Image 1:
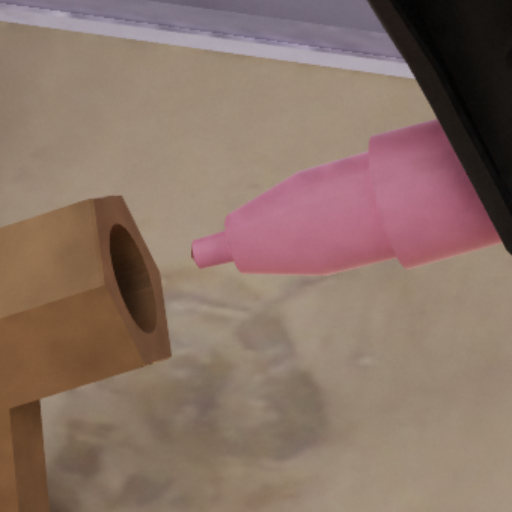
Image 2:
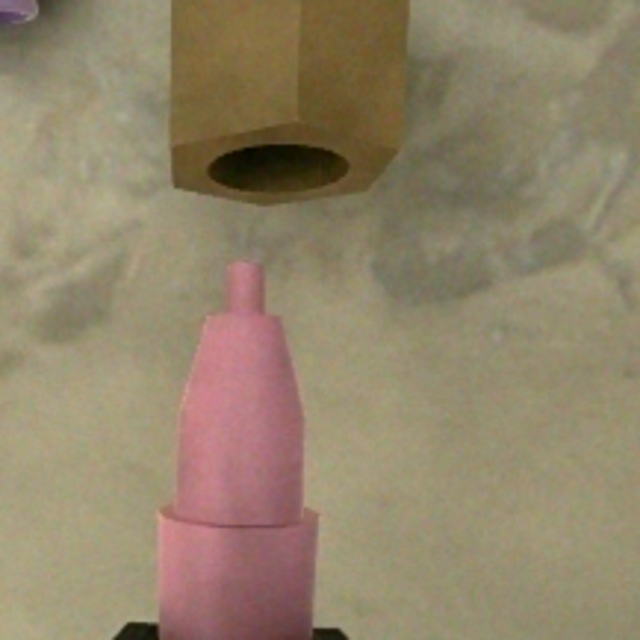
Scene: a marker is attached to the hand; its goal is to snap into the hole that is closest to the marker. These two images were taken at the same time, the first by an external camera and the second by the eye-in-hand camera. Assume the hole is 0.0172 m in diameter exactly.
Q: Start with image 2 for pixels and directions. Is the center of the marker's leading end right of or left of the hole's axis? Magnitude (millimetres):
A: 3.4 mm left
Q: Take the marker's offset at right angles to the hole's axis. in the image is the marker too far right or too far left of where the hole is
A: too far left
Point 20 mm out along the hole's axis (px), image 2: (272, 337)
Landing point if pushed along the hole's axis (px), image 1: (123, 277)
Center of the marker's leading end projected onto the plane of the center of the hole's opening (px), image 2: (249, 163)
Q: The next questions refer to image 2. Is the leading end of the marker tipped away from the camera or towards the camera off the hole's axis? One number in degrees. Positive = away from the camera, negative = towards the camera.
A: -2.7
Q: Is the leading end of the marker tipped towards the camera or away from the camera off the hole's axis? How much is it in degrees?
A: 2.7 deg towards
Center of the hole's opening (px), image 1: (133, 278)
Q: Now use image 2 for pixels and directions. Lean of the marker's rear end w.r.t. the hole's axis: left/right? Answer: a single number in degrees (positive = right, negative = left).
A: -0.5
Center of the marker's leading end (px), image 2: (246, 257)
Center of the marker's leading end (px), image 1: (190, 256)
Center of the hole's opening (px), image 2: (277, 171)
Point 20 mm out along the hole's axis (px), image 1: (256, 239)
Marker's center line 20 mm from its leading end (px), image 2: (241, 424)
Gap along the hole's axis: 10.8 mm
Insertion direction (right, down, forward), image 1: [-0.92, 0.29, 0.26]
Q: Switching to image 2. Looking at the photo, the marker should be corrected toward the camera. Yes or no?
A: No
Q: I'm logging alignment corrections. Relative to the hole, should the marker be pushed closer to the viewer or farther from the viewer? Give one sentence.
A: It should be pushed farther from the viewer.
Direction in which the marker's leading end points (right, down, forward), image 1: [-0.94, 0.25, 0.24]
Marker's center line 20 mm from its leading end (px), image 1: (319, 221)
